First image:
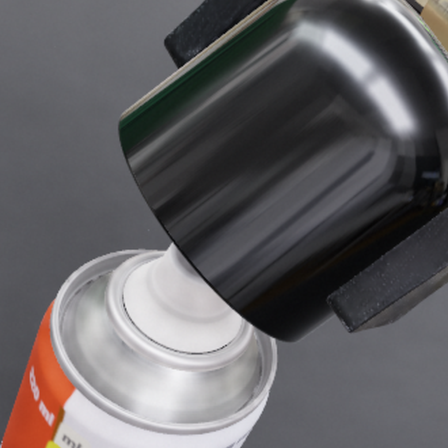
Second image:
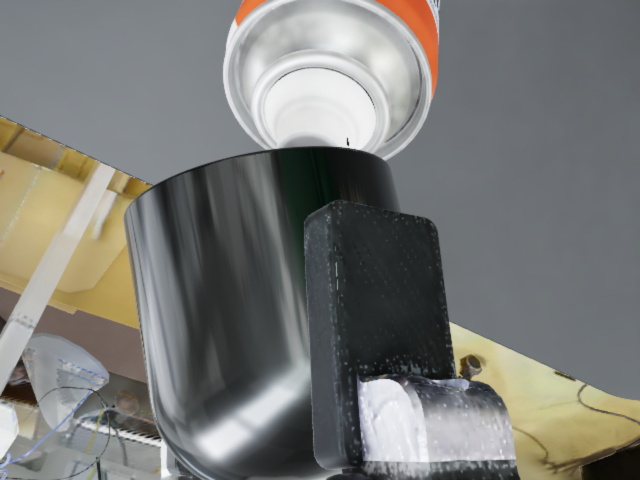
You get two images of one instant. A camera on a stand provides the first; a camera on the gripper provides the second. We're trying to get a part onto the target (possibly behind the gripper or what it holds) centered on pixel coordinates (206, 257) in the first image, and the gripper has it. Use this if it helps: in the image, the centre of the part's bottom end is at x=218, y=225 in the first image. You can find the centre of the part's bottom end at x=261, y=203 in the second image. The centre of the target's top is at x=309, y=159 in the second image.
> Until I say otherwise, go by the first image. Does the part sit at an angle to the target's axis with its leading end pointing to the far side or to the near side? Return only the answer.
Near side

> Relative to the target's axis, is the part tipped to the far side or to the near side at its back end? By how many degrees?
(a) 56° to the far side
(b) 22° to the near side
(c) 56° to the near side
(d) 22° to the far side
d

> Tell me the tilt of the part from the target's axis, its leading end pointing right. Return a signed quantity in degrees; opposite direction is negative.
-27

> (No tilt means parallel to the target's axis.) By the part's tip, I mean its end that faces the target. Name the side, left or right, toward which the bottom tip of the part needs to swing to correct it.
right

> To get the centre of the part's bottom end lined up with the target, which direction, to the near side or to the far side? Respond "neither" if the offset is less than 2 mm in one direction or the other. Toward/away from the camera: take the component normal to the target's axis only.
Far side

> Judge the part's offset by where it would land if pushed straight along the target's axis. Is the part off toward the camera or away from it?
toward

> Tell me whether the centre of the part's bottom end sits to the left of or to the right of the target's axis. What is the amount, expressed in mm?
1 mm left
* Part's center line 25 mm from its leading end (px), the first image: x=324, y=146
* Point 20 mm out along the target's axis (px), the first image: x=239, y=186
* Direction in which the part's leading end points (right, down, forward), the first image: [-0.81, 0.57, 0.16]
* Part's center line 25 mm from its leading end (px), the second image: x=285, y=327
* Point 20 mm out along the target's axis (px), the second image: x=294, y=227
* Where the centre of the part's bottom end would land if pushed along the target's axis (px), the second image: x=275, y=154
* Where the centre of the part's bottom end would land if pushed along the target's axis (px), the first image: x=193, y=279

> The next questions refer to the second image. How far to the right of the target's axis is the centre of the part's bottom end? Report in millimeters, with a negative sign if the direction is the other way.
-7

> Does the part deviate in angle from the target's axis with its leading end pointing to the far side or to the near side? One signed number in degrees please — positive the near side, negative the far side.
+24

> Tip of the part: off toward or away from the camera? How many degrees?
Toward, 24°
